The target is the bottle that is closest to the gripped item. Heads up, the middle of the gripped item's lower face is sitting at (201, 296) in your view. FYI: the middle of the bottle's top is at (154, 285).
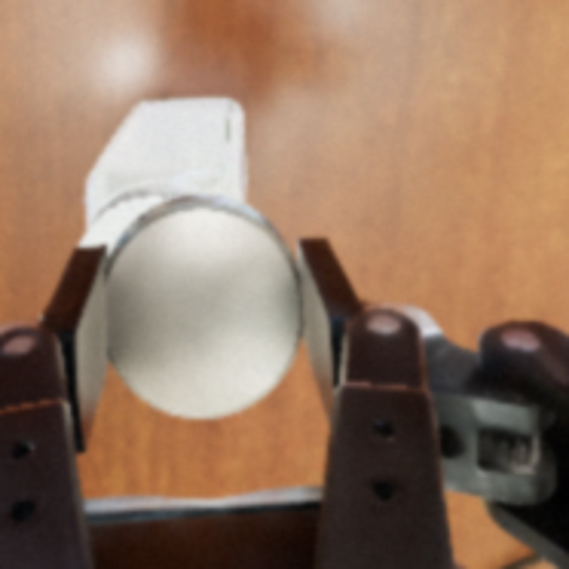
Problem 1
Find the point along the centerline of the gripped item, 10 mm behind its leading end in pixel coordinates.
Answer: (201, 307)
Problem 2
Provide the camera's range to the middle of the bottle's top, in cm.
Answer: 16.9 cm
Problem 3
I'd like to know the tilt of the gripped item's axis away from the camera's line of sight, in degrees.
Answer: 12 deg
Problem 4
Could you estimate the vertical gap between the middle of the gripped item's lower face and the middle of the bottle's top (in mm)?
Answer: 6.8 mm
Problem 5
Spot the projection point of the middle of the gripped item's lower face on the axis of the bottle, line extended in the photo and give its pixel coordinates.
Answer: (150, 300)
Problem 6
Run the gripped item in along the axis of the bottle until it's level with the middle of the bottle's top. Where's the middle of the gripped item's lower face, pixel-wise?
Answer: (203, 281)
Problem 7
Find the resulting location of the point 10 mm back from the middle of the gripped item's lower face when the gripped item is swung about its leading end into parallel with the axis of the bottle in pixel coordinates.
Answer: (198, 321)
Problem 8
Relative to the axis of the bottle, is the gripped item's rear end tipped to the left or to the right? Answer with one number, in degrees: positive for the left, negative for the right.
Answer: 0
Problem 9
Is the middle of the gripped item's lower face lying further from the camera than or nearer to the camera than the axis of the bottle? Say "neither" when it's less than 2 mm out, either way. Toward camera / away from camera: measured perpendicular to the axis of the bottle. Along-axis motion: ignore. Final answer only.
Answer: Nearer
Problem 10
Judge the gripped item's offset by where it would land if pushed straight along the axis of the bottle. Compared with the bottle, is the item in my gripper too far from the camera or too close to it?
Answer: It's too close to the camera.
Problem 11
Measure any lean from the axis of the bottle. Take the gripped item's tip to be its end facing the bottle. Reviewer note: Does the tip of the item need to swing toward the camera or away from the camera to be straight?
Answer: The tip needs to swing 17° toward the camera.
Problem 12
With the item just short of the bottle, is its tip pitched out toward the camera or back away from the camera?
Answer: Back away from the camera
